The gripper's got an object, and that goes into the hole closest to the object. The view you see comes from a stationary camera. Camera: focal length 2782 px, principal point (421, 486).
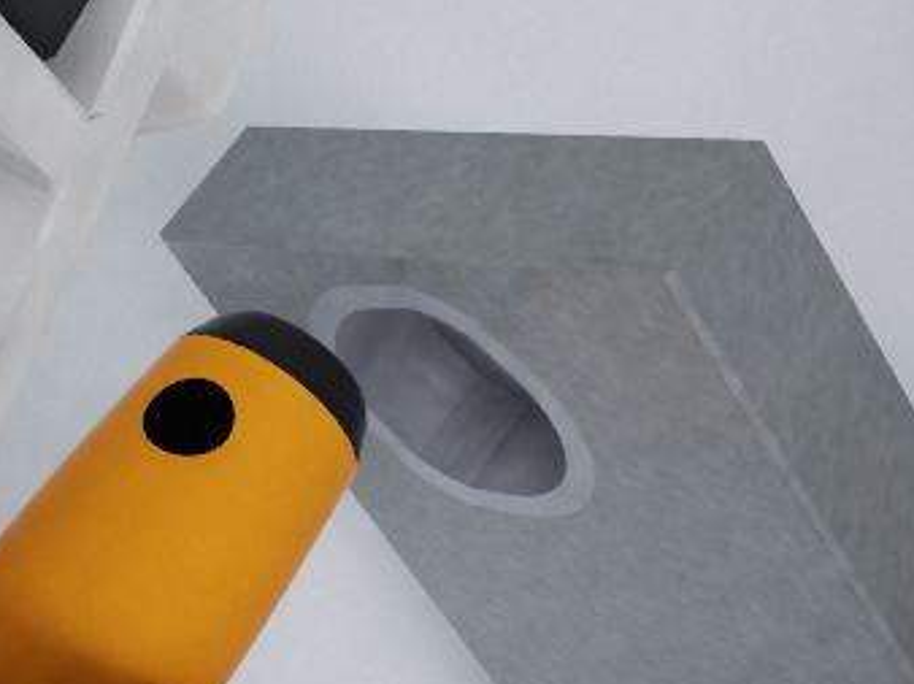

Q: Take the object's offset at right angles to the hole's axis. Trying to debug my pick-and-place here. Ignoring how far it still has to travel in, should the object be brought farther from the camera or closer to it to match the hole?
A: Farther
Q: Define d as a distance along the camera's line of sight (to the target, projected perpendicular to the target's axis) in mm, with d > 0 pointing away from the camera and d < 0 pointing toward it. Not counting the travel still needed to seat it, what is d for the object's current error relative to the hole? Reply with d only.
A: -8.4
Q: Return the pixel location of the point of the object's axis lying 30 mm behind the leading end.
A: (125, 594)
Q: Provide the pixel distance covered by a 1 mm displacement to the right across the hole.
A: 9.5
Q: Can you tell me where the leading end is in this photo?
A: (295, 366)
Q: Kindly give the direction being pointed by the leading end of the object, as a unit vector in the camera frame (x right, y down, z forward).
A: [0.52, -0.75, 0.41]
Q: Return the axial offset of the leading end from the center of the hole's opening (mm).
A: 10.9 mm
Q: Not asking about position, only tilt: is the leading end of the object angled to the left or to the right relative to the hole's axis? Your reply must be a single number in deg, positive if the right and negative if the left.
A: -0.8
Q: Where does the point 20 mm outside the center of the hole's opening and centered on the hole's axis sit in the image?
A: (344, 547)
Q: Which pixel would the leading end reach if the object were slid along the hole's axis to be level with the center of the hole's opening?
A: (355, 289)
